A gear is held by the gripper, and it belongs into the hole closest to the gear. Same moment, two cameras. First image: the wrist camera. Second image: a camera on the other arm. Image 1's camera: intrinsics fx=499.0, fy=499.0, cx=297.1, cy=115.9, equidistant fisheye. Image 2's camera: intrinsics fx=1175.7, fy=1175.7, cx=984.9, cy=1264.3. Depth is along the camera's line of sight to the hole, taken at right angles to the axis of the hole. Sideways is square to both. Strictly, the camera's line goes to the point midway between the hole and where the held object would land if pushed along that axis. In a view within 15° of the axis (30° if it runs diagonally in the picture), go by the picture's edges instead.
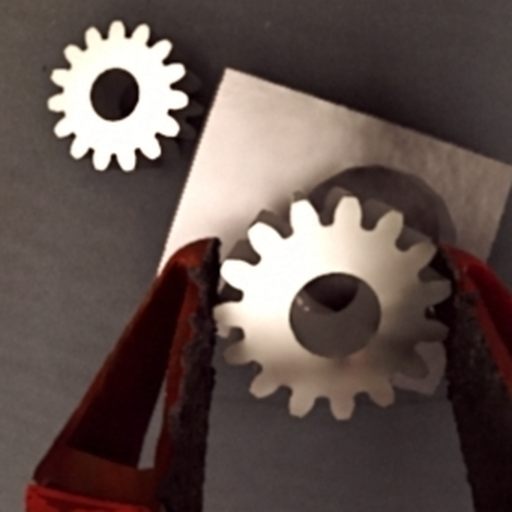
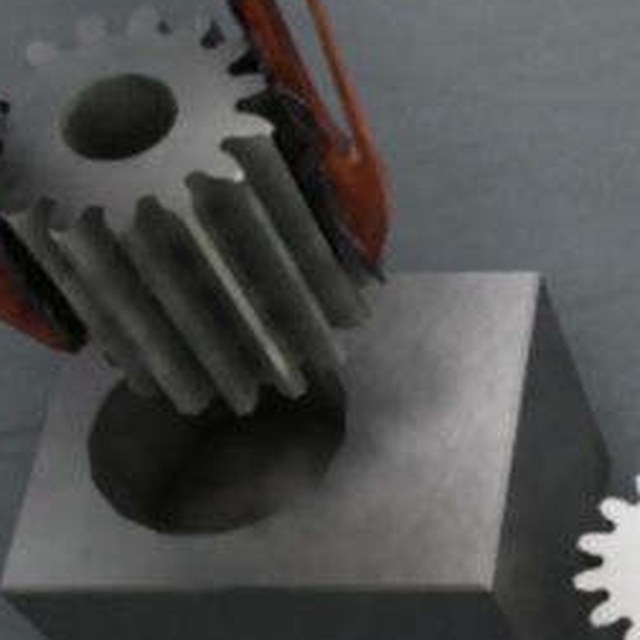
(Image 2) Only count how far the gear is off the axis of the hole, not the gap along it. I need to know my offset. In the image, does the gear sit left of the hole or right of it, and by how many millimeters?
Right of it, 14 mm

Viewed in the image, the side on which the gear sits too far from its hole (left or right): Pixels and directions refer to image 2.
Right
